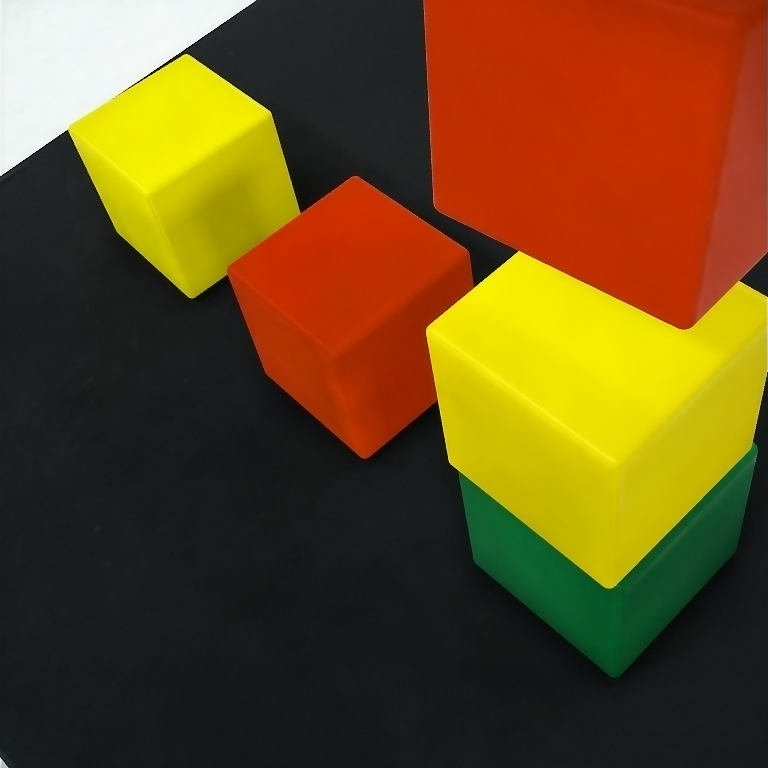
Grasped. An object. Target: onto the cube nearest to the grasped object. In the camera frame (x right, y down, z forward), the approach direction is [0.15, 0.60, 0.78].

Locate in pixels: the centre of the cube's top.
(599, 314)
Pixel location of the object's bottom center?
(637, 195)
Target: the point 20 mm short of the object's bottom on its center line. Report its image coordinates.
(650, 90)
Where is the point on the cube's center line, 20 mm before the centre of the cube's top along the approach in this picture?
(599, 242)
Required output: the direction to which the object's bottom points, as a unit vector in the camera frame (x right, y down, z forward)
[0.07, 0.70, 0.72]
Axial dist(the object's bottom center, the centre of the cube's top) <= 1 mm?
no
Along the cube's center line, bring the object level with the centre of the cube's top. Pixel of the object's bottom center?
(631, 325)
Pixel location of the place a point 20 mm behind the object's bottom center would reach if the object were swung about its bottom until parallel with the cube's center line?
(641, 99)
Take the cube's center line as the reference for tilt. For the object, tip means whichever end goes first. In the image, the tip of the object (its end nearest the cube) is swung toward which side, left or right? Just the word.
left
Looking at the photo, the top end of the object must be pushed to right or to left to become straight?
left
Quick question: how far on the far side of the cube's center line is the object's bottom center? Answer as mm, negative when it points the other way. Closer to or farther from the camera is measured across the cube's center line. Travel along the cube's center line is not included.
-2.6
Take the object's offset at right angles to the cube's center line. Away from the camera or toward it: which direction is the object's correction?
Away from the camera.
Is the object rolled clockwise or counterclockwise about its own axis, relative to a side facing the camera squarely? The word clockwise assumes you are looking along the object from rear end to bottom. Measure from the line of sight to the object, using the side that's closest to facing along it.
clockwise
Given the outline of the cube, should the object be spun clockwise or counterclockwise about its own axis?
clockwise
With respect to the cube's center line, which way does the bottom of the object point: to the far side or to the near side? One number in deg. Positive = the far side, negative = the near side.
-7.3
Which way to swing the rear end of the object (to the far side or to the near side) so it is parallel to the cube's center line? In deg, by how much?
7.3° to the near side
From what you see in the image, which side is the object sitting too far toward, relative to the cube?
The right
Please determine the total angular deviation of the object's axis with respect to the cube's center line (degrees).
8.1
